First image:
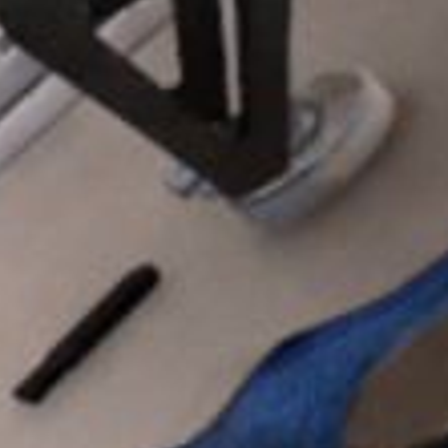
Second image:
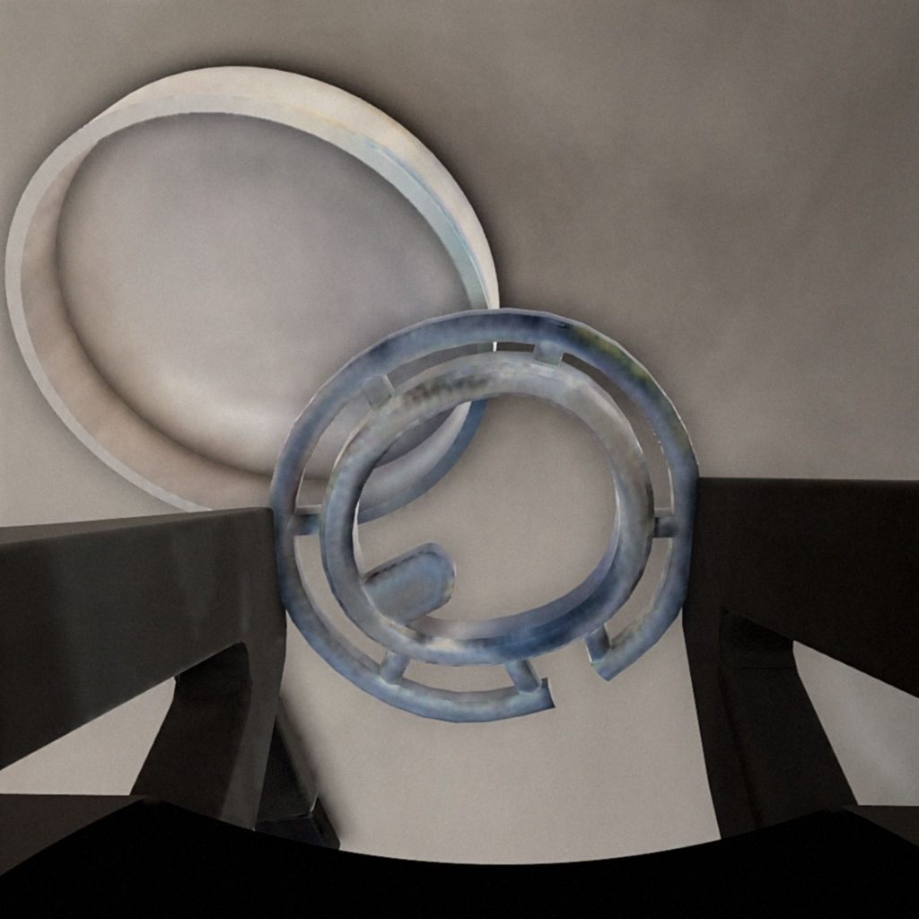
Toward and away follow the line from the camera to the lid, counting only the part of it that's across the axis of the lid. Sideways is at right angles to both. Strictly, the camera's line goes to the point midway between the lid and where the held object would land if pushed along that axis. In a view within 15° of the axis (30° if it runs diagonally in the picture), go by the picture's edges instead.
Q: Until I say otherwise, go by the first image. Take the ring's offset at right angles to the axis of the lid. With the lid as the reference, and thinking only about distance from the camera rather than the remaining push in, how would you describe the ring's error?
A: Closer to the camera than the target
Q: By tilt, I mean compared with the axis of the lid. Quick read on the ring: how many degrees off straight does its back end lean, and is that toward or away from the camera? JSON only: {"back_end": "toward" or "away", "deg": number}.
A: {"back_end": "toward", "deg": 5.7}
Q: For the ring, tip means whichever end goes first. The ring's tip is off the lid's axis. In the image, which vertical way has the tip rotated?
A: Down
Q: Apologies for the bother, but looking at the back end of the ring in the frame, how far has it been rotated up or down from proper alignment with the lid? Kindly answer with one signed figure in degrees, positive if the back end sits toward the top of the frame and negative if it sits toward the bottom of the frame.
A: +13.8°
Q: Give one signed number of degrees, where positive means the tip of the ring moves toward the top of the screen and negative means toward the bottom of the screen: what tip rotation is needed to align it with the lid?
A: 13.8
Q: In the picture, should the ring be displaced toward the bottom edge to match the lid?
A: No
